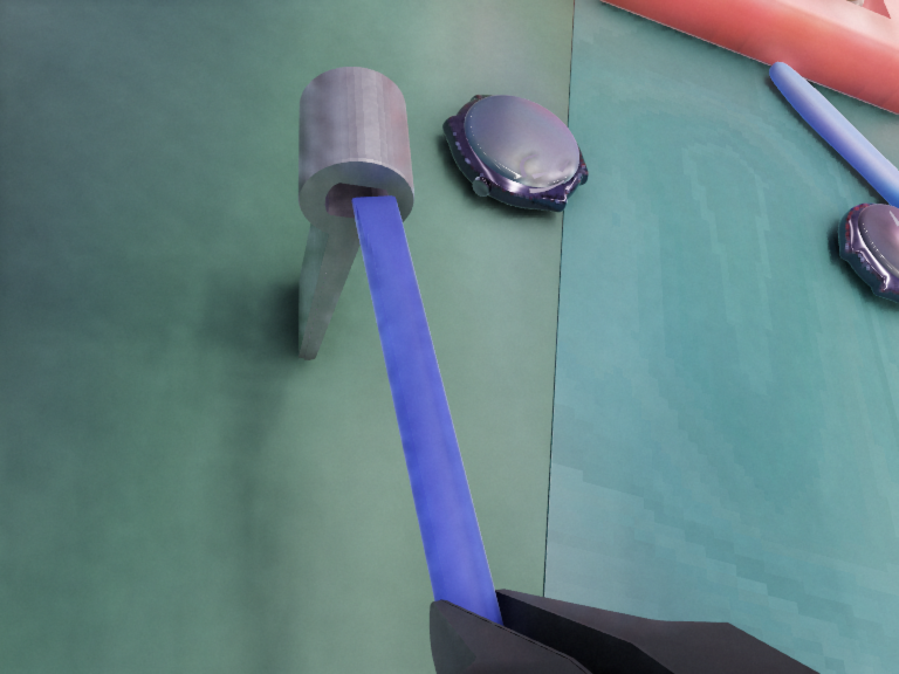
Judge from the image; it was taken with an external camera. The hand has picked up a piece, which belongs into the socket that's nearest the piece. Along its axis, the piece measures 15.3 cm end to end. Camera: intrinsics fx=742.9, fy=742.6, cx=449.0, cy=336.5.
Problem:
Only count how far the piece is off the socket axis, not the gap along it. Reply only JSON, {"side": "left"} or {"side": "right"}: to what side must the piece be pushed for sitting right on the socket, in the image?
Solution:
{"side": "left"}

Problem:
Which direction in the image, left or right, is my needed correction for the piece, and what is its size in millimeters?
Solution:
Left, 3.1 mm

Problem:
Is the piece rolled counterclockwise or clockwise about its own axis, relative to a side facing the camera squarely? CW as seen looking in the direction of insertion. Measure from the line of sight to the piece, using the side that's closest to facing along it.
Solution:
clockwise

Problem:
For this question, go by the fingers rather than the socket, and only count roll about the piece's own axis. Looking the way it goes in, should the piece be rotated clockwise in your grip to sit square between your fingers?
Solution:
Yes

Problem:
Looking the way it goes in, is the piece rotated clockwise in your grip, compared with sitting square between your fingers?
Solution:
No

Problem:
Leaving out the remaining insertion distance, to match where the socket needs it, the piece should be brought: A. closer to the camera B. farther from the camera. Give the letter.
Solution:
B

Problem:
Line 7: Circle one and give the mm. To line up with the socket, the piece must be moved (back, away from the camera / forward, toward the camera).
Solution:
Back, away from the camera, 4.4 mm

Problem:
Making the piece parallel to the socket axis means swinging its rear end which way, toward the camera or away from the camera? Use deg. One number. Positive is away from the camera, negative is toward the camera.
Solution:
1

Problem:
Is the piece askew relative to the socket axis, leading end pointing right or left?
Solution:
left

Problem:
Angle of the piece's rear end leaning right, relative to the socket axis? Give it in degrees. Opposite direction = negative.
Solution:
7

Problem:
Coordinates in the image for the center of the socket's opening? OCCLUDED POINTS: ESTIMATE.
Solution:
[357, 202]

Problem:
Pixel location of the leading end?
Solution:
[373, 197]

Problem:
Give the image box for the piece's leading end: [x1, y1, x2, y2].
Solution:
[350, 194, 395, 201]

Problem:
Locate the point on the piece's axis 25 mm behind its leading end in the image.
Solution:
[398, 305]

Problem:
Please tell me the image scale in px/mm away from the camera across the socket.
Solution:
3.5

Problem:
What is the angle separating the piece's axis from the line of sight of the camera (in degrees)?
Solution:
48

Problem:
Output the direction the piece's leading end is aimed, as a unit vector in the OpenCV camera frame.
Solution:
[-0.22, -0.83, 0.51]

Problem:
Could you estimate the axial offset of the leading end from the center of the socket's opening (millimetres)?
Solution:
2.9

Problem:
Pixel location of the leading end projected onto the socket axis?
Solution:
[357, 213]

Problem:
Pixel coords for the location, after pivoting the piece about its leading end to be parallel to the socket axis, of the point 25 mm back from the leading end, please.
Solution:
[379, 308]
